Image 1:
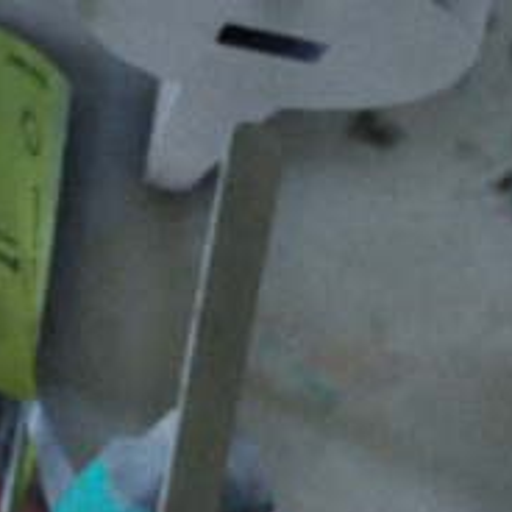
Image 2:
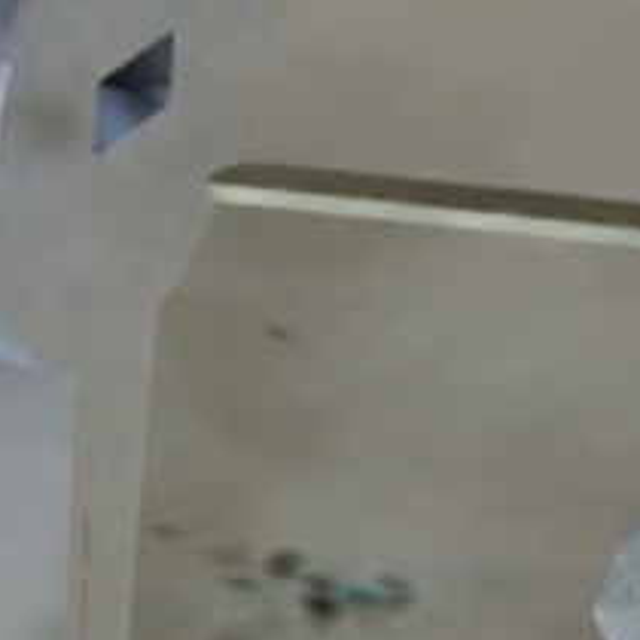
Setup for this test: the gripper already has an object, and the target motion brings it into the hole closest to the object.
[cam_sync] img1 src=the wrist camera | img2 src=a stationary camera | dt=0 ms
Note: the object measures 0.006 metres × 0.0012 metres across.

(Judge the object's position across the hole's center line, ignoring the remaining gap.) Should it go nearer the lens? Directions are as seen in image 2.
Yes
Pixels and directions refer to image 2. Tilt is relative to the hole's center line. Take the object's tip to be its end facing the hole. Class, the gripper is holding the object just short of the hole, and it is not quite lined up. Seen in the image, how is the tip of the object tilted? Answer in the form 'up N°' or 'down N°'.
down 8°
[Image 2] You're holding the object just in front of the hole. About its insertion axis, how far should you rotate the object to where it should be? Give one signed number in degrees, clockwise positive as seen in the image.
-8°
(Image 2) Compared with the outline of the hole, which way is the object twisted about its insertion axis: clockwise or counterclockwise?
It's twisted clockwise.
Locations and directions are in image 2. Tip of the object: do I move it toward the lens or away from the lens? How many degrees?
Toward the lens, 6°
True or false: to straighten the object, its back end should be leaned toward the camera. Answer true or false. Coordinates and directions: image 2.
false
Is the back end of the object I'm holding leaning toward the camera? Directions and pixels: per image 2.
Yes.
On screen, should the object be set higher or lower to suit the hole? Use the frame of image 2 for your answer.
higher
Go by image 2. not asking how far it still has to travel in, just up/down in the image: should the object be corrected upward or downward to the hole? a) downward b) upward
b
